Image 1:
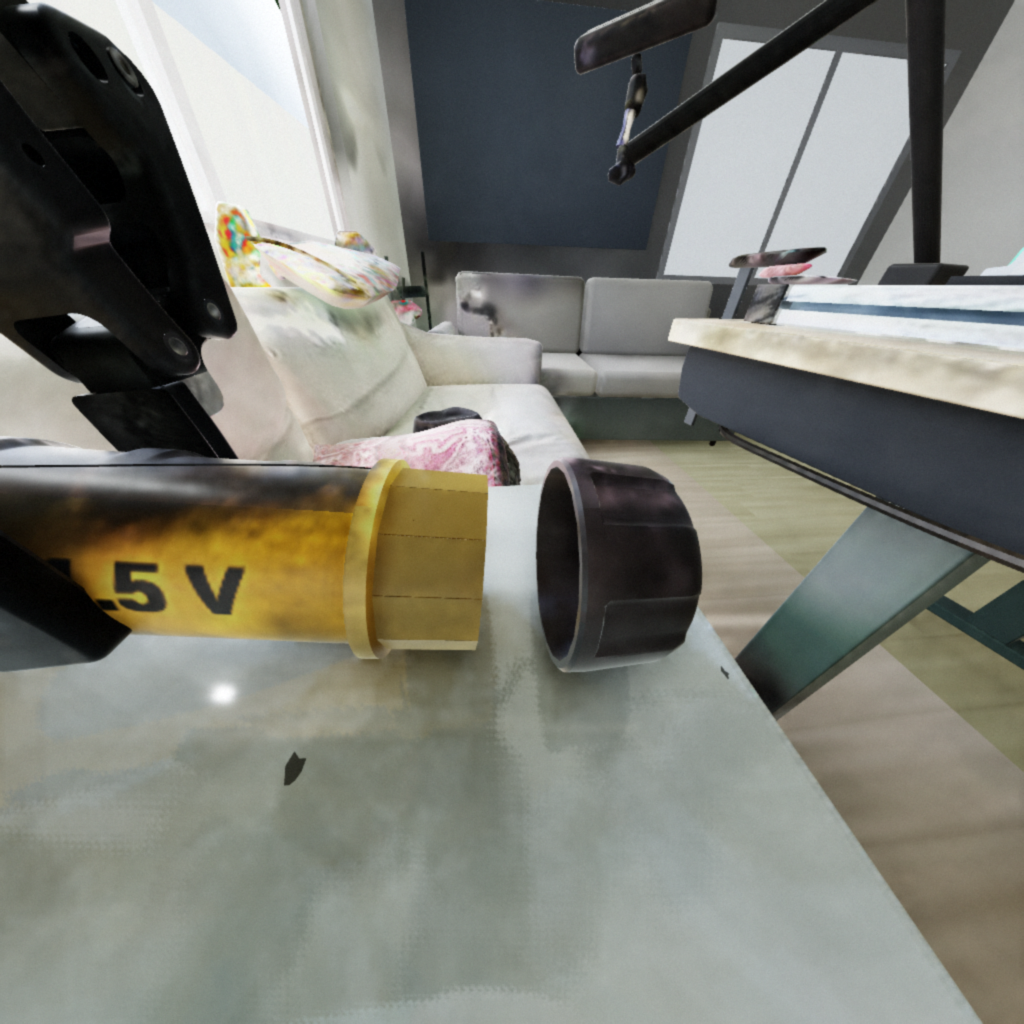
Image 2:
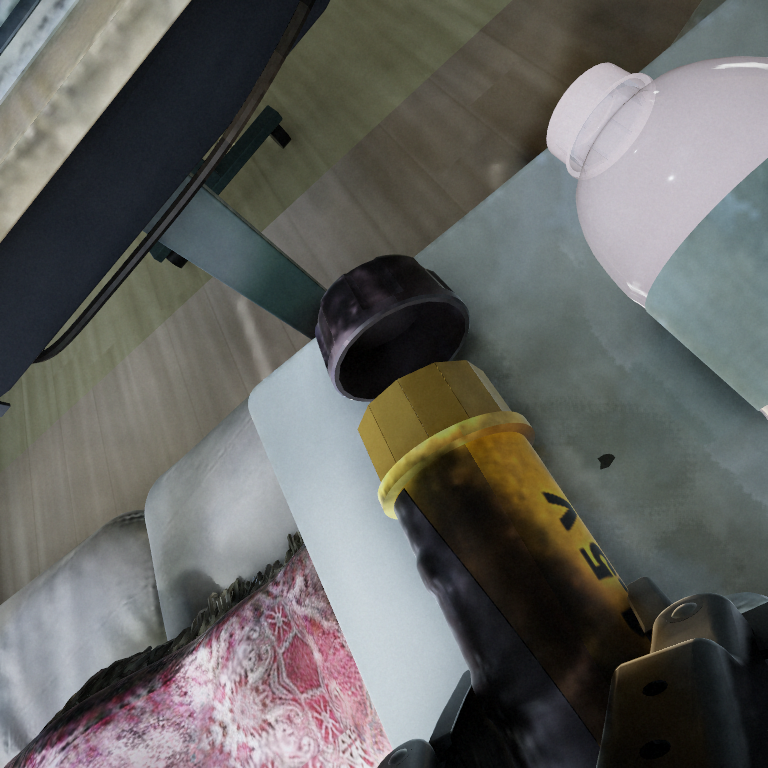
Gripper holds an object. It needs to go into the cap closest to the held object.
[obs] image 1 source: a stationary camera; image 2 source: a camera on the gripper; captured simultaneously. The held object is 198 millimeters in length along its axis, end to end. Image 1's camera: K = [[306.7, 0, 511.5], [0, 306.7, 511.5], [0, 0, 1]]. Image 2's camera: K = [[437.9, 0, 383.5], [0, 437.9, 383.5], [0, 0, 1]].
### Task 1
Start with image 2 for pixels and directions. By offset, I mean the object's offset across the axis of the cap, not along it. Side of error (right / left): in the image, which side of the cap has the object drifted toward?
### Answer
Left

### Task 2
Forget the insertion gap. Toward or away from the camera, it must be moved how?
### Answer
Toward the camera

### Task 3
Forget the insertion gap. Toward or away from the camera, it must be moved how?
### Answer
Toward the camera

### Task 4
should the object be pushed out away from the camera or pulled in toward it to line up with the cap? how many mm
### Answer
pulled in toward the camera, 5 mm

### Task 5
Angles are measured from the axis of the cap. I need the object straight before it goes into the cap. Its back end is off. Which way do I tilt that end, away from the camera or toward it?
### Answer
Away from the camera.

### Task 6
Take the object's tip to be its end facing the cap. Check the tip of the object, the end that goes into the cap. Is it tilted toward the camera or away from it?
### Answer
Away from it
